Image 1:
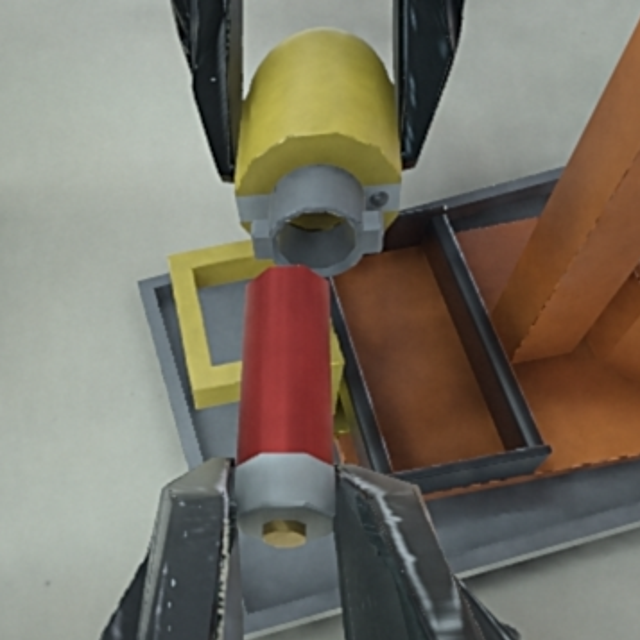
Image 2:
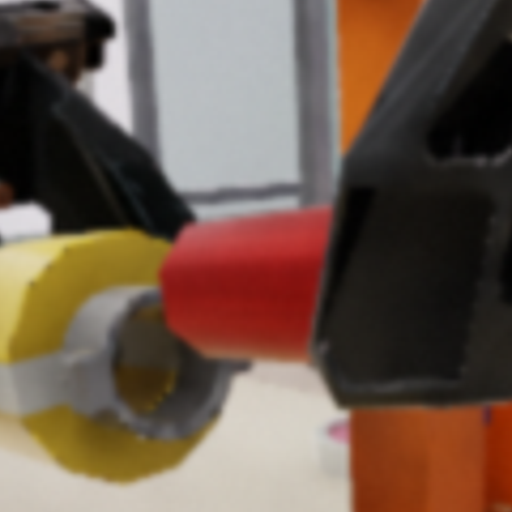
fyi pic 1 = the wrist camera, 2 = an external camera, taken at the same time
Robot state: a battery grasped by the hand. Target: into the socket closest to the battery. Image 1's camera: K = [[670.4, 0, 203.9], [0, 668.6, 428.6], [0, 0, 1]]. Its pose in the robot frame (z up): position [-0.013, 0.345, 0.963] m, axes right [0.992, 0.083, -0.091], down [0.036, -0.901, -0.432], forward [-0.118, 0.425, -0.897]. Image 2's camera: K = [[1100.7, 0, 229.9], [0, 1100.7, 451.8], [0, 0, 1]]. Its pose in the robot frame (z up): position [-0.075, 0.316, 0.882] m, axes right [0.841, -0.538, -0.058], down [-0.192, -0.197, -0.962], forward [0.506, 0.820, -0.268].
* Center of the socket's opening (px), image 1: [316, 245]
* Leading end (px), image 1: [287, 291]
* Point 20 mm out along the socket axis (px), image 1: [315, 322]
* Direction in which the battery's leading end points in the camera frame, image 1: [0.07, -0.86, 0.51]
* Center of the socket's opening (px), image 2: [171, 363]
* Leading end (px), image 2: [214, 287]
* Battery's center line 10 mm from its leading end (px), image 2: [267, 285]
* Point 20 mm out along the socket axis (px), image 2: [257, 373]
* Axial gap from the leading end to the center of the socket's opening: 22 mm
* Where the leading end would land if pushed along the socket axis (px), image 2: [124, 288]
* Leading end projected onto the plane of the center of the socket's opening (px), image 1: [290, 205]
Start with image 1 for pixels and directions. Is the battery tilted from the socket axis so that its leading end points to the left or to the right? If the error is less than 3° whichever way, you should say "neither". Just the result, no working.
neither
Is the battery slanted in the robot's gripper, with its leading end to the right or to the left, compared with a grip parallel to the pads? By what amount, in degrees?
Right, 2.0°
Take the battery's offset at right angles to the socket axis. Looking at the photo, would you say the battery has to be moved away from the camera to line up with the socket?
Yes
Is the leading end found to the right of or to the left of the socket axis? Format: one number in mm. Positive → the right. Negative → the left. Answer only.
-5
